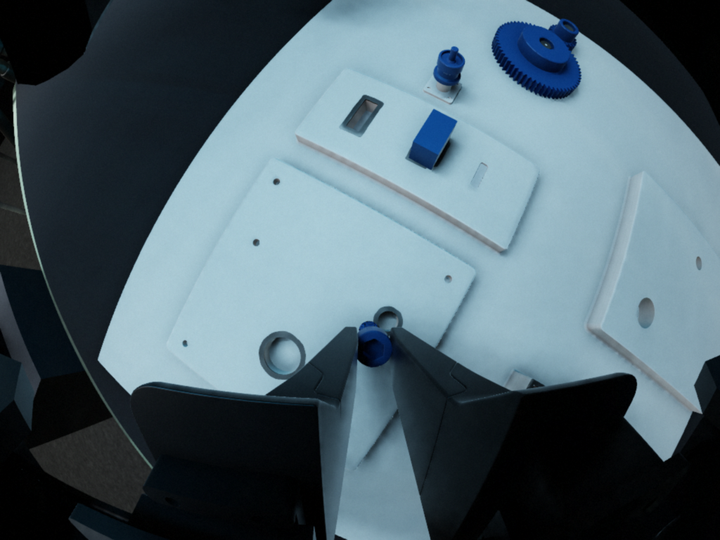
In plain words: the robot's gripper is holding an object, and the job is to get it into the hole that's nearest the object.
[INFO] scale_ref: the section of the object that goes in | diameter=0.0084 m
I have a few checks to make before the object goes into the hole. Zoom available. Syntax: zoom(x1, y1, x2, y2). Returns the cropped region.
zoom(340, 280, 440, 380)
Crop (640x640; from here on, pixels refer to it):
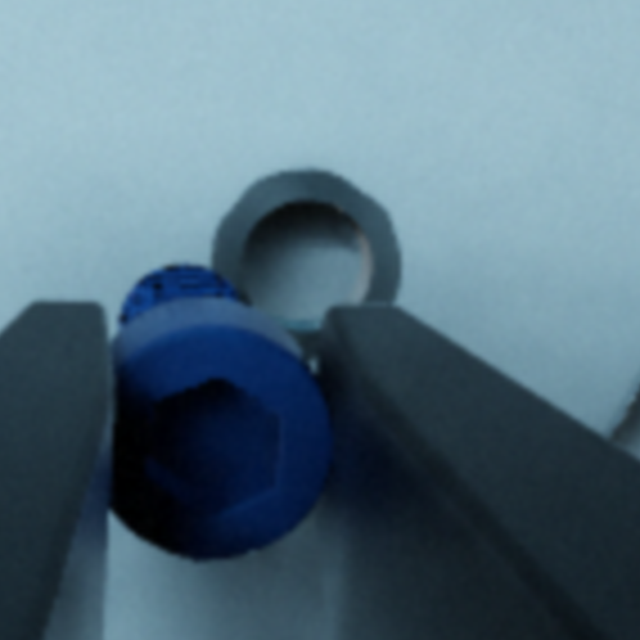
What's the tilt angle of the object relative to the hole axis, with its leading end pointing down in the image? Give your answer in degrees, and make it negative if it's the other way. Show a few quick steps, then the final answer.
Leading end at [181, 324]
20 mm back along its center line: [203, 398]
If it were straight, that would be at [178, 356]
The difference has a component of 42.8 px down in the image
At about 17.82 px/mm, that's 42.8 / 17.82 = 2.4 mm
Its tail end leans asin(2.4 / 20) = 7° that way, so its leading end points up in the image
So: -7
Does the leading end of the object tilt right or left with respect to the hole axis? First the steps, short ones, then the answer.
Leading end at [181, 324]
20 mm back along its center line: [203, 398]
If it were straight, that would be at [178, 356]
The difference has a component of 24.9 px right
At about 18.08 px/mm, that's 24.9 / 18.08 = 1.4 mm
Its tail end leans asin(1.4 / 20) = 4° that way, so its leading end points left
So: left
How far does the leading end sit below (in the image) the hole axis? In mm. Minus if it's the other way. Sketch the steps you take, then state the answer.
Leading end at [181, 324], hole at [306, 266]
Gap along the axis ≈ 2.8 mm
Pushed straight in, it lands at [182, 320]
Its miss has a component of 53.6 px down in the image
Scale that way ≈ 14.95 px/mm
Offset = 53.6 / 14.95 = 3.6 mm
So: 3.6
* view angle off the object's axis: 13°
